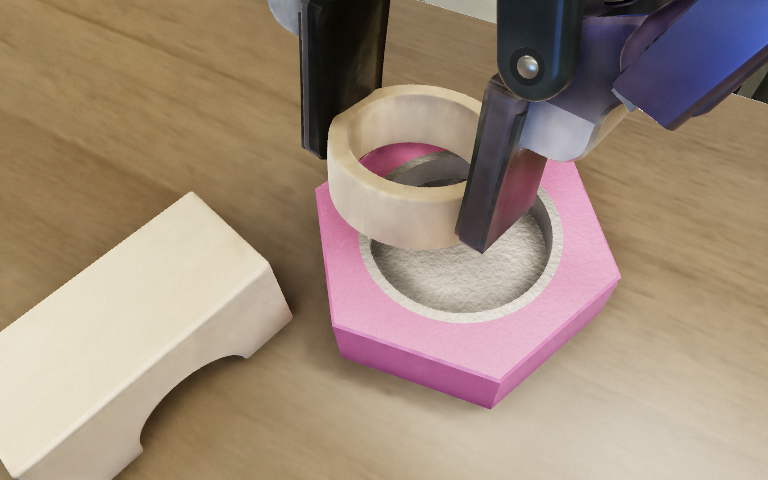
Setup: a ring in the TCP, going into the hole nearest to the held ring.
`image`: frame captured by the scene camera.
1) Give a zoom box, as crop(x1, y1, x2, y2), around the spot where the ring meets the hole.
crop(220, 10, 670, 460)
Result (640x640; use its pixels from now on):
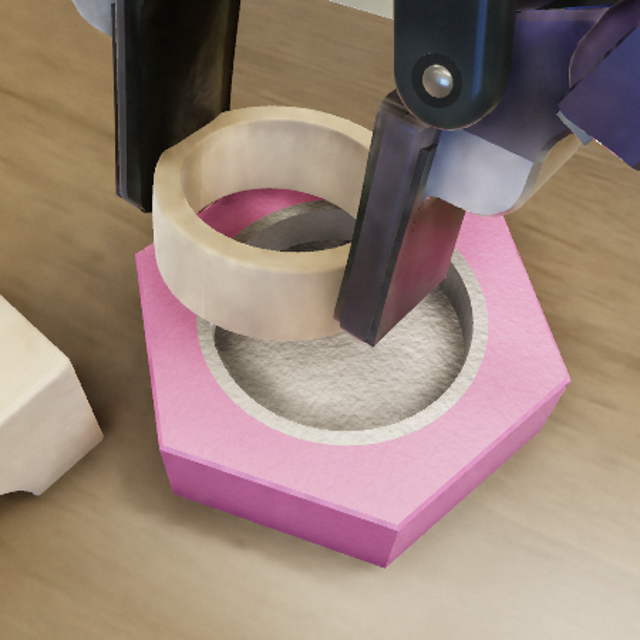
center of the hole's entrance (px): (340, 311)
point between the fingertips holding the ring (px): (274, 241)
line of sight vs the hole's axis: 32°
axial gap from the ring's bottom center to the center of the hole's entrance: 5 mm
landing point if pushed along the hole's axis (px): (278, 268)
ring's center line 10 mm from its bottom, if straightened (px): (277, 213)
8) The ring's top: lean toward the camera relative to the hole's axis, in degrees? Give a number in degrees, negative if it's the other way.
-12
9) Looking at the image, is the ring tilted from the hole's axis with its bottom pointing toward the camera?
yes
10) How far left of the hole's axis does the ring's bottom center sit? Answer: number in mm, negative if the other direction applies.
11
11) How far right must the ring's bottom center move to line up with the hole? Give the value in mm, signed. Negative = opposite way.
11
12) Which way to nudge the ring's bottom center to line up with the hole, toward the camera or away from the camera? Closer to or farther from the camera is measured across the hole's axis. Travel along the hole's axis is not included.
toward
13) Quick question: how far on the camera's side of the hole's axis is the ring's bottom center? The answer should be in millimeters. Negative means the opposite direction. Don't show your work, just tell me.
-8
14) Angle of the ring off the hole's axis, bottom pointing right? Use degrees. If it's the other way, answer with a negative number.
-5
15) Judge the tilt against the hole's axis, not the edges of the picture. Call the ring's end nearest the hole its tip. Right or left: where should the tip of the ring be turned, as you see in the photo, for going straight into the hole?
right
